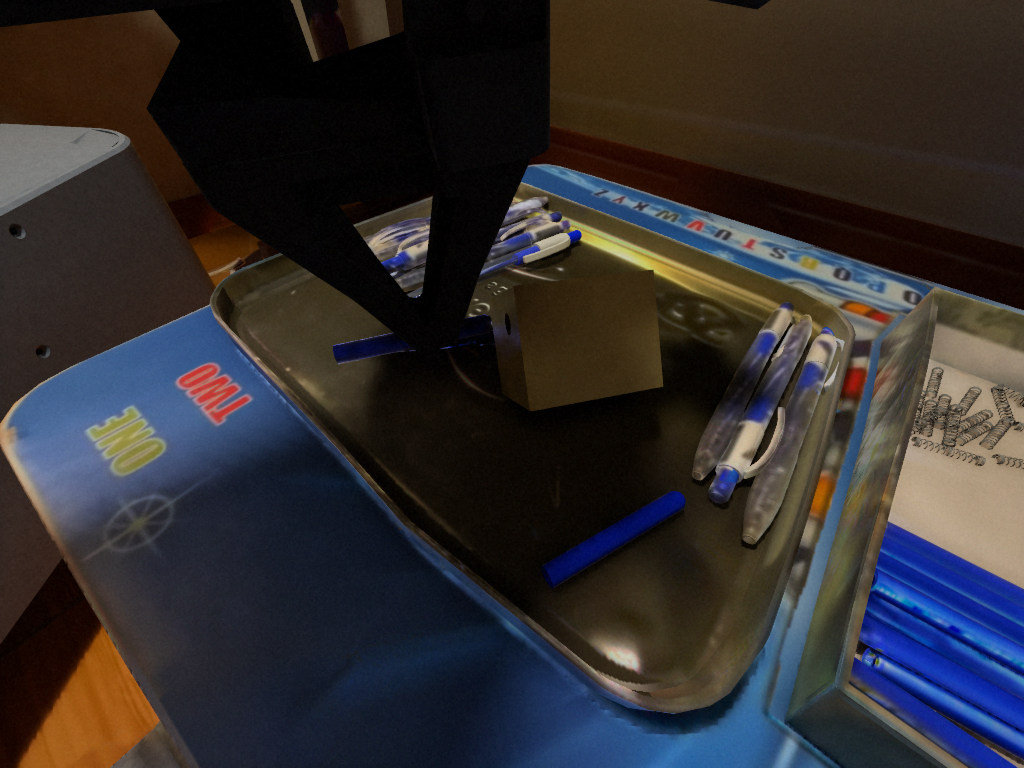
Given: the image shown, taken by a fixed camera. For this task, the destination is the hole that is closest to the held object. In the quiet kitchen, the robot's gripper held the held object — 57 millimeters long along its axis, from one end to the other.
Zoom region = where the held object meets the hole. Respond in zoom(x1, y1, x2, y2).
zoom(420, 270, 520, 370)
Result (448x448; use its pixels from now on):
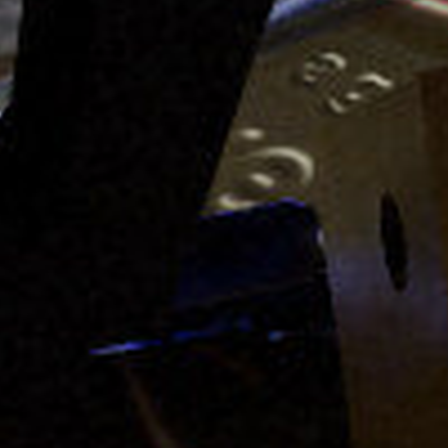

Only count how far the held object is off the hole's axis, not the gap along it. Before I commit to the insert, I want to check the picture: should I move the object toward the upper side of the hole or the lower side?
Move it toward the lower side in the picture.

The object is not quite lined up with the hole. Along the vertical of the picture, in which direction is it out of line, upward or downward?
Upward

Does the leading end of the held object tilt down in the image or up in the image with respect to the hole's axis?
up

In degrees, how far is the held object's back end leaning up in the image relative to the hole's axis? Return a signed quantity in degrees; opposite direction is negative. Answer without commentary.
-4

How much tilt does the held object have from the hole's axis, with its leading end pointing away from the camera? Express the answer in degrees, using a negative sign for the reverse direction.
-3

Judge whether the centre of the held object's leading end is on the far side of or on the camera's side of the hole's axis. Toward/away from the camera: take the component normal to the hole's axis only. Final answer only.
far side

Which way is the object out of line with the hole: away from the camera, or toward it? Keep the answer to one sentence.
It is out of line away from the camera.

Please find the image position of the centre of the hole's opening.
[393, 241]

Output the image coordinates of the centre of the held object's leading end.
[321, 235]

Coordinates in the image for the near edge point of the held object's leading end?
[326, 235]

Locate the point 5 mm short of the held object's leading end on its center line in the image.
[263, 248]

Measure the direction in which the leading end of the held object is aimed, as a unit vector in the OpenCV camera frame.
[0.96, -0.23, 0.16]

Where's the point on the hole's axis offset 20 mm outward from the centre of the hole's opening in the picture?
[142, 276]

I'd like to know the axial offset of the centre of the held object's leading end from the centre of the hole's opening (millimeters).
3.8 mm

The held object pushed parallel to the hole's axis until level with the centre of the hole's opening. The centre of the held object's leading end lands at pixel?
[365, 230]

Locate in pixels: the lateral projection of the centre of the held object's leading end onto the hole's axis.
[346, 248]
